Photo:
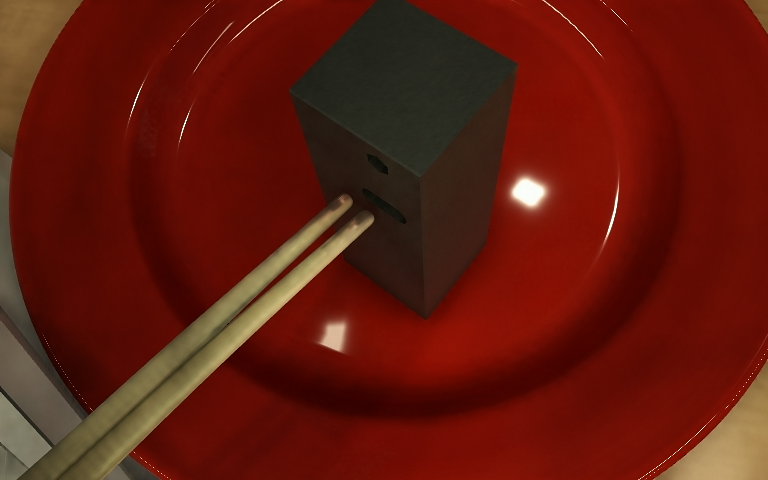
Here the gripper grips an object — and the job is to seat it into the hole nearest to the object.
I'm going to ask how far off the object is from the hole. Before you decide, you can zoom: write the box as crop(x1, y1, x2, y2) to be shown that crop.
crop(210, 140, 400, 330)
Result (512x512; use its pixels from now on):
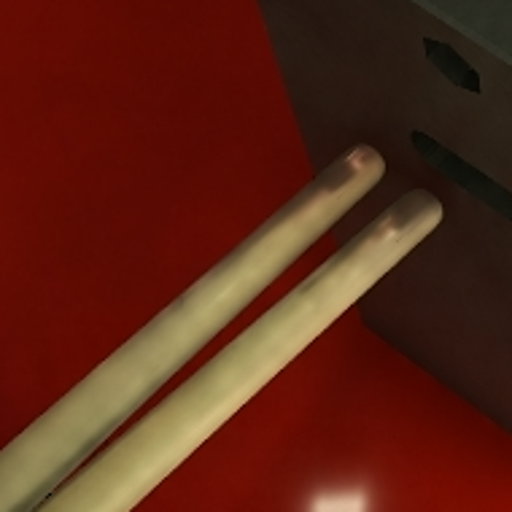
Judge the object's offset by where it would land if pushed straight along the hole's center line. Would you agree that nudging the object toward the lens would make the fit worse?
No
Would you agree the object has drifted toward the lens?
No
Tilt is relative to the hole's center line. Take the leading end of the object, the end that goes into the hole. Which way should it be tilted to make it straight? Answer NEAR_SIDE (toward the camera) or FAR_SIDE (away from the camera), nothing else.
NEAR_SIDE
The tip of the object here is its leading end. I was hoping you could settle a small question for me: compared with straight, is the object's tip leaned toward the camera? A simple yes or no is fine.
No
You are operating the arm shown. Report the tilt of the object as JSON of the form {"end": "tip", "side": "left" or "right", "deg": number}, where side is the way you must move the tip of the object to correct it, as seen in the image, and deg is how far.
{"end": "tip", "side": "left", "deg": 6}
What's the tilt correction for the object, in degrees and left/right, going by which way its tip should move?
6° left
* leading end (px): [403, 177]
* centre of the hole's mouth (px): [469, 178]
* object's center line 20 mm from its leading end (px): [239, 325]
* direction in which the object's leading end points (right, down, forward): [0.67, -0.64, 0.39]
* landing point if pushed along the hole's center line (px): [425, 152]
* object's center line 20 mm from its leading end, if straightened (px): [253, 347]
